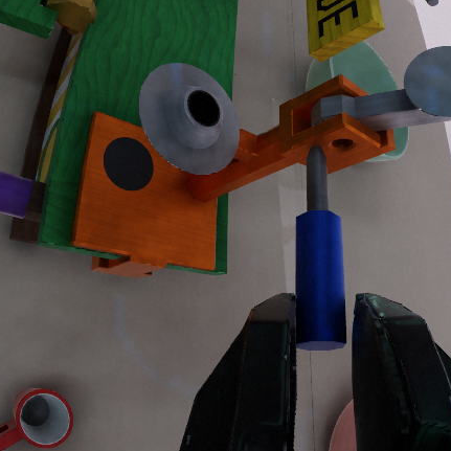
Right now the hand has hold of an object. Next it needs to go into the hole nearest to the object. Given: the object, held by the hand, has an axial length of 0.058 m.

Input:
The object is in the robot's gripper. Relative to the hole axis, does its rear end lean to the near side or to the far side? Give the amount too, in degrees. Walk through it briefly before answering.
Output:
If it were straight, the object would be seen about 64° from end-on
It's seen about 52° from end-on
Its rear end leans 64 - 52 = 12° to the near side, so its leading end points to the far side
So: Near side, 12°
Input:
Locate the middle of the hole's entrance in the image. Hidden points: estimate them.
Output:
[342, 144]
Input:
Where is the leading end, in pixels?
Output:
[316, 148]
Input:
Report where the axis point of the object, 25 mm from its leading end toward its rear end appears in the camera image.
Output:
[318, 222]
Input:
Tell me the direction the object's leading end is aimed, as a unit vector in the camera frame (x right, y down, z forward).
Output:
[0.01, -0.88, 0.48]
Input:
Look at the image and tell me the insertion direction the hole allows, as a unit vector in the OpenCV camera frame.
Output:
[-0.01, -0.96, 0.30]
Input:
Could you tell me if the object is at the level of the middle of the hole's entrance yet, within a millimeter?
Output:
Yes
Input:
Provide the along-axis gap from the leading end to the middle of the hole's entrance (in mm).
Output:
0.9 mm
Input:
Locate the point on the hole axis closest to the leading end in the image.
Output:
[342, 147]
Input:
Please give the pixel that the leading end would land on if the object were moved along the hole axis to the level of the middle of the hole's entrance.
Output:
[315, 146]
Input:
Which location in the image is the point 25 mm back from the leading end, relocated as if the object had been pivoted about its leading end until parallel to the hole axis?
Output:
[318, 229]
